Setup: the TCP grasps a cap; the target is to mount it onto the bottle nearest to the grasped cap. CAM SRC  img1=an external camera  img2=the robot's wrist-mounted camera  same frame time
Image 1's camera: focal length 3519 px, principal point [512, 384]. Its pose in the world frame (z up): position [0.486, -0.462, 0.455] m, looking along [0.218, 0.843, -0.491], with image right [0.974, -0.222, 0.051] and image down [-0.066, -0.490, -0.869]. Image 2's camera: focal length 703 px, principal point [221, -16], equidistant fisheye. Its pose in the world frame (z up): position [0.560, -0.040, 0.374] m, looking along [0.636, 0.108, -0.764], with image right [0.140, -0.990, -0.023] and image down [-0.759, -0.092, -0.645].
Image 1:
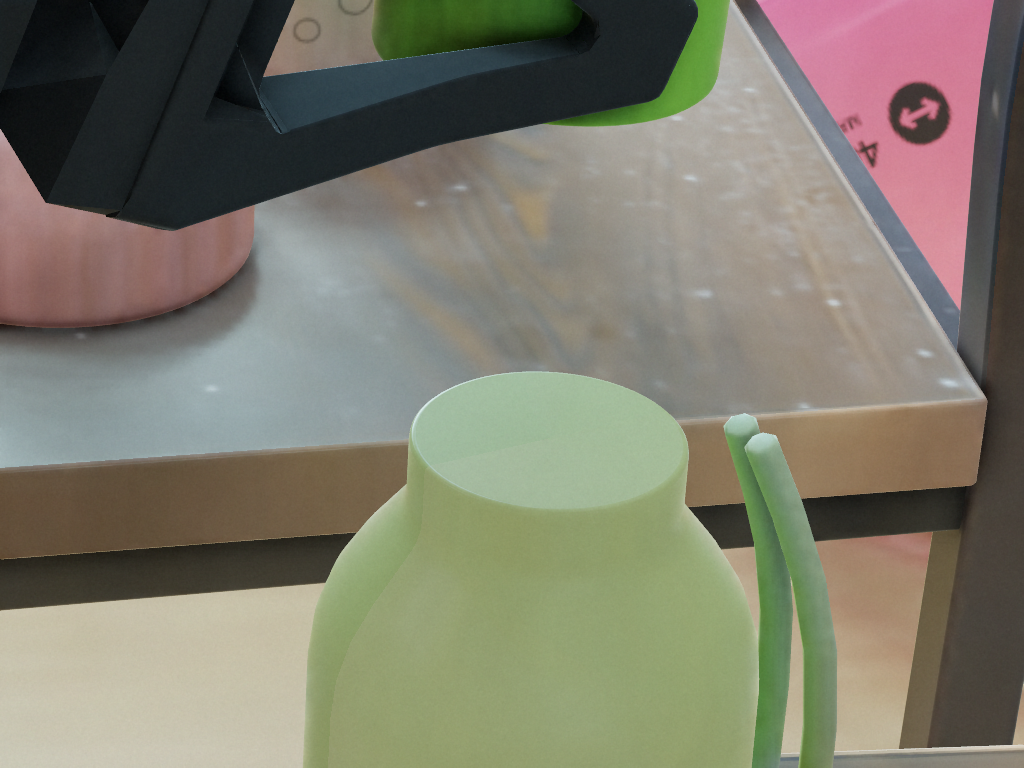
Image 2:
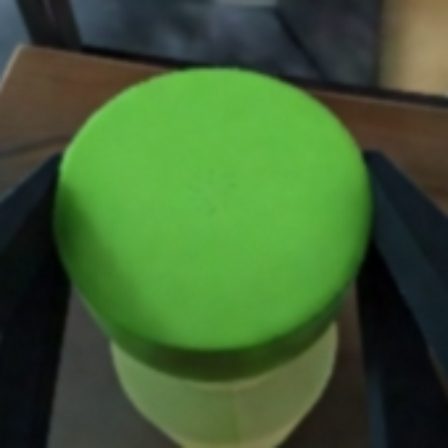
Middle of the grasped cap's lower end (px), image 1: [544, 55]
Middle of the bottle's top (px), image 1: [549, 437]
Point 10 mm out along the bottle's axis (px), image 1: [553, 378]
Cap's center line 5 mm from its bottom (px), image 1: [548, 21]
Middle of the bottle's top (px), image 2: [220, 307]
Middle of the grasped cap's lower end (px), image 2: [215, 249]
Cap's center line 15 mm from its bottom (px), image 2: [212, 213]
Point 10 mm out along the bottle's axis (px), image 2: [220, 298]
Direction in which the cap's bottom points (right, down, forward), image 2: [0.02, 0.70, 0.72]
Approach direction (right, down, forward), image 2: [0.02, 0.65, 0.76]
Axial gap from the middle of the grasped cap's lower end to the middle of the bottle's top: 62 mm
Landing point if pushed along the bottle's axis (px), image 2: [222, 325]
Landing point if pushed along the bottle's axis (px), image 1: [520, 443]
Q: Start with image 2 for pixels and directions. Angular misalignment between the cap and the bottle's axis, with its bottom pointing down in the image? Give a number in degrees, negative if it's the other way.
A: 4
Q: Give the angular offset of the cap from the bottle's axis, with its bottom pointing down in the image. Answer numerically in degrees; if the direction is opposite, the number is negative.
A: 4
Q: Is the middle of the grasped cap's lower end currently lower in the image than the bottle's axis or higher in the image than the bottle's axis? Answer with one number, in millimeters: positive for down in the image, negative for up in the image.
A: 5
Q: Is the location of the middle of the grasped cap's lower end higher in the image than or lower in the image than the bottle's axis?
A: Lower
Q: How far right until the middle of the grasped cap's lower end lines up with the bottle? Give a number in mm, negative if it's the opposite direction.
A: 0
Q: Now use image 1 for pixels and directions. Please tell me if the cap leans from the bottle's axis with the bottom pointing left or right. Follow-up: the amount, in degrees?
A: 4 deg left
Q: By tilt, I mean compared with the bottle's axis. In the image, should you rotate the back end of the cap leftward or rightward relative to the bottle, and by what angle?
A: Leftward, 4°
